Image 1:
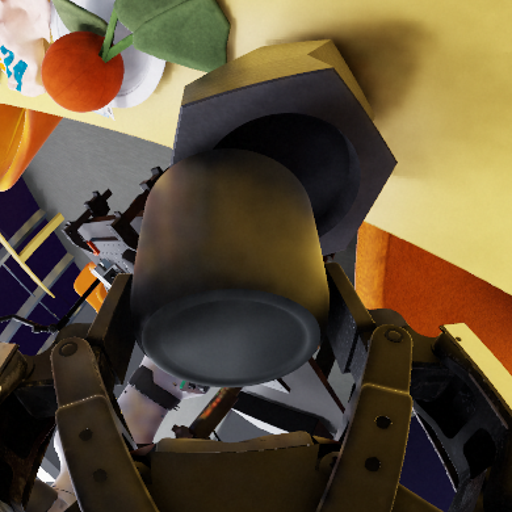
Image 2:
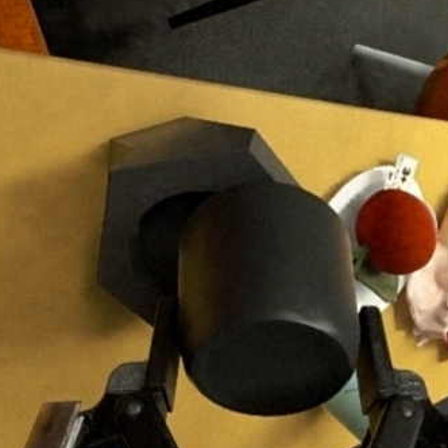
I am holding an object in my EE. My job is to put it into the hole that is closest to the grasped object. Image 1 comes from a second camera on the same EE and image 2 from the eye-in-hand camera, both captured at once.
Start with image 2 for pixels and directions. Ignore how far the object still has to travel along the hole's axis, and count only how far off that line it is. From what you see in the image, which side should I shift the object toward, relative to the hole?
The left
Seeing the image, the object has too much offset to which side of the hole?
The right
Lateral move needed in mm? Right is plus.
-25.4 mm
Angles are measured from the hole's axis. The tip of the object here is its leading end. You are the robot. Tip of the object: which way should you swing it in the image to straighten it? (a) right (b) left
a
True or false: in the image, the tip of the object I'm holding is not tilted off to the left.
False
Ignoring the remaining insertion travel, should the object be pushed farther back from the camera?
Yes.
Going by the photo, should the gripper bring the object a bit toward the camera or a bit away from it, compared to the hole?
A bit away from the camera, 16.7 mm.
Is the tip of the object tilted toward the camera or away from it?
toward
